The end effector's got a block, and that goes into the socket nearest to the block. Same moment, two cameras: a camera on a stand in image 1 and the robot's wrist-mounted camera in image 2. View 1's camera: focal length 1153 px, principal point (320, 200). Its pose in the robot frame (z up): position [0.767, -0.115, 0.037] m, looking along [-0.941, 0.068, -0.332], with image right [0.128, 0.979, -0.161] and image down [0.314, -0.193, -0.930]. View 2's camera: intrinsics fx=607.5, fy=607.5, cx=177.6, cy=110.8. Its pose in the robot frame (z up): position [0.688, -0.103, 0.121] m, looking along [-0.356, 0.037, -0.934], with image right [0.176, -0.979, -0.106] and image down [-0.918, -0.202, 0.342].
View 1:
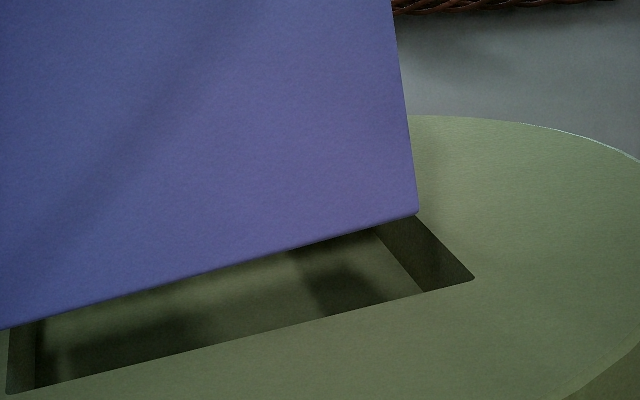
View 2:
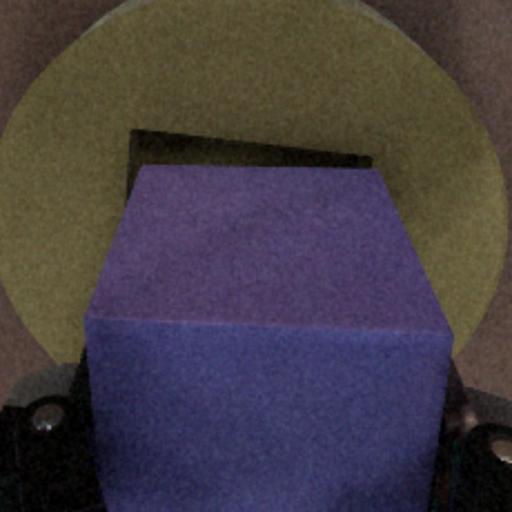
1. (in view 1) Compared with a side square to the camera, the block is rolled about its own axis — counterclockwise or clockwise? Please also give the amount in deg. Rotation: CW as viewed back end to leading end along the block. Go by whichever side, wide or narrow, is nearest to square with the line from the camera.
Counterclockwise, 8 deg

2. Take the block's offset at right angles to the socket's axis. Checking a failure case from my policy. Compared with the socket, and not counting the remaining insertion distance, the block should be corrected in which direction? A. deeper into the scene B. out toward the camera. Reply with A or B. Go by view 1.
A

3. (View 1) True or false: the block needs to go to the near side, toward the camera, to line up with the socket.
False

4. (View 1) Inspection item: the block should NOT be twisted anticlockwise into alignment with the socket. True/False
True

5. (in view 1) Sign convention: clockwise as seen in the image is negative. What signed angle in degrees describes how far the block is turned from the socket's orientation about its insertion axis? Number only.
7
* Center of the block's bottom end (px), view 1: (170, 210)
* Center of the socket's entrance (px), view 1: (215, 253)
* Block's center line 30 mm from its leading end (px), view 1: (130, 23)
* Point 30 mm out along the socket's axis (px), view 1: (178, 73)
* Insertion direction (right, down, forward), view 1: [0.16, 0.93, 0.33]
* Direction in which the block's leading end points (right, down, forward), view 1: [0.16, 0.93, 0.33]
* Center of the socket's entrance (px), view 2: (235, 247)
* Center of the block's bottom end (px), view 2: (256, 266)
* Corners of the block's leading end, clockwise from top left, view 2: (141, 163), (379, 167), (361, 362), (152, 350)
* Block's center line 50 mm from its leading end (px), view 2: (258, 416)
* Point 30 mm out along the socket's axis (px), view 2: (233, 316)
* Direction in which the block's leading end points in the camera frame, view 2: [0.11, -0.35, 0.93]
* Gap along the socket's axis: 0.0089 m
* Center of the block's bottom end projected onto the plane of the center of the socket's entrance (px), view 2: (255, 248)
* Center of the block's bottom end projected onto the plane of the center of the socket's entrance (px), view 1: (181, 262)

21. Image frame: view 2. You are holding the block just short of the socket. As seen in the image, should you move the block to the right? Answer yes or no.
No

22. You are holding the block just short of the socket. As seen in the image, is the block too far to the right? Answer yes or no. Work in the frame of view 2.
Yes

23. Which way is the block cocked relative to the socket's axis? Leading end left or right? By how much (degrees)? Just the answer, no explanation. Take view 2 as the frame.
0 deg
